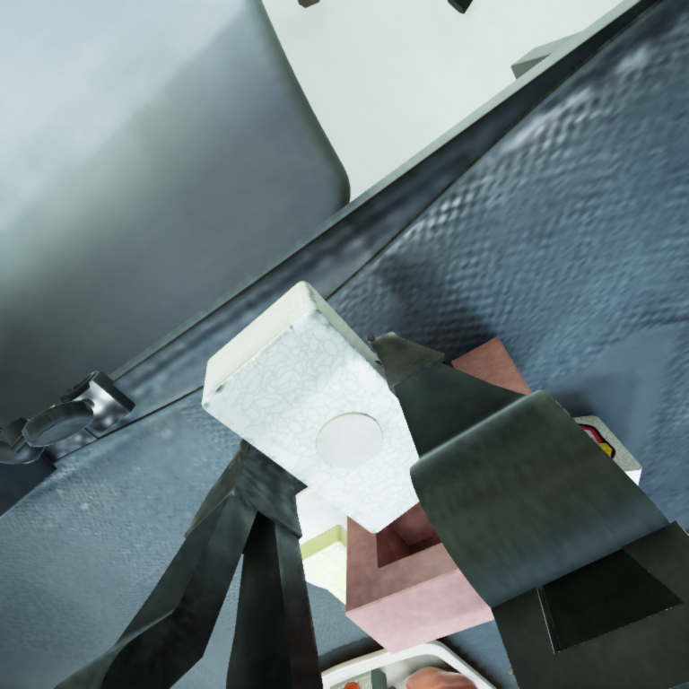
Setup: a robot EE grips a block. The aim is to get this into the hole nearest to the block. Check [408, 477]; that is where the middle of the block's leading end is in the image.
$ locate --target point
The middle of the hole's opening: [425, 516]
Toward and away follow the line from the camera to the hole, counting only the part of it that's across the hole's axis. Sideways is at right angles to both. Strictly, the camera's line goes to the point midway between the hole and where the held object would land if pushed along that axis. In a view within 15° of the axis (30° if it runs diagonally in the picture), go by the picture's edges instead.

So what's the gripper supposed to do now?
Tilt the block's back end 6° right and 5° farther from the camera, pivoting on its leading end. Turn it 11° clockwise, as seen from its back end. Move the block 4 mm left and 3 mm closer to the camera. Then slide it straight in.
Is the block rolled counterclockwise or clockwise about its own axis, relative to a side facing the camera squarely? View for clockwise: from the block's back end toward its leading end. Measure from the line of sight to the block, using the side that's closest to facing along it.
Clockwise
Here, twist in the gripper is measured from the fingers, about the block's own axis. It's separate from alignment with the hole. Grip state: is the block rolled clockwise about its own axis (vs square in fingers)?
No
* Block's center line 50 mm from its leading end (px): [305, 387]
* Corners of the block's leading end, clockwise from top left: [359, 486], [439, 424], [467, 466], [374, 536]
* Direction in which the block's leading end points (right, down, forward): [0.63, 0.63, 0.46]
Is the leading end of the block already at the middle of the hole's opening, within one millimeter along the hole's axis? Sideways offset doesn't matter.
No
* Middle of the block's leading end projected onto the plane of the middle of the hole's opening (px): [429, 501]
